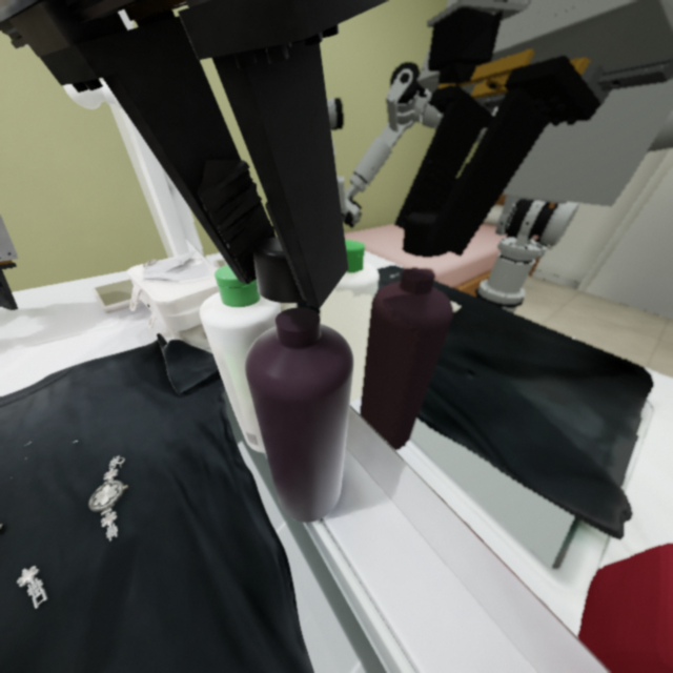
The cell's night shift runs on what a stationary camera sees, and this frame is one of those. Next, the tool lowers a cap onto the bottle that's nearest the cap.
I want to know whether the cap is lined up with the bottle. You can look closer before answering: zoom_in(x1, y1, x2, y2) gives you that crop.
zoom_in(240, 220, 360, 340)
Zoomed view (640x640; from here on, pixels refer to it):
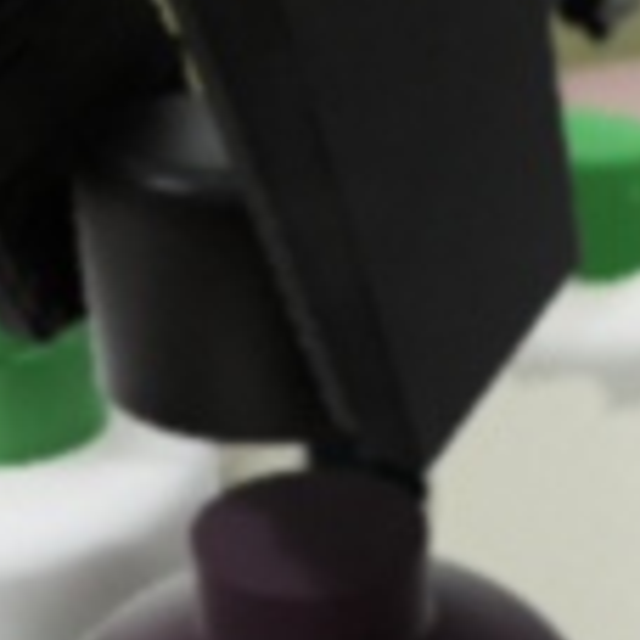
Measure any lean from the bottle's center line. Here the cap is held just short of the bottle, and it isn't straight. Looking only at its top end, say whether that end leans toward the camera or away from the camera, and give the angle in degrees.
Away from the camera, 3.0°
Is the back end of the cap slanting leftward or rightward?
It slants rightward.
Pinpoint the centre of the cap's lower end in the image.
(275, 371)
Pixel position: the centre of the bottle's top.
(310, 527)
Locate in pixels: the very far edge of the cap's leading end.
(271, 309)
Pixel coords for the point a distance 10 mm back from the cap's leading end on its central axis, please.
(270, 273)
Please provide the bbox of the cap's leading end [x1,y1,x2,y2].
[98, 310, 446, 447]
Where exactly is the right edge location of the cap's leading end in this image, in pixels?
(444, 368)
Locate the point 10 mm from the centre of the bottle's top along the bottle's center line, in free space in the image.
(304, 447)
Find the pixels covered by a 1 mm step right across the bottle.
9.3
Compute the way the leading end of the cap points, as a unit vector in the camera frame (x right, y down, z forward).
[-0.05, 0.83, 0.56]
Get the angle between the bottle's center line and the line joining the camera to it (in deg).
57.2°
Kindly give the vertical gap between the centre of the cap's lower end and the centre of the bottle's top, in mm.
18.9 mm
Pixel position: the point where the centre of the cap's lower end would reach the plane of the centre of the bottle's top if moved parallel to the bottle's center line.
(289, 530)
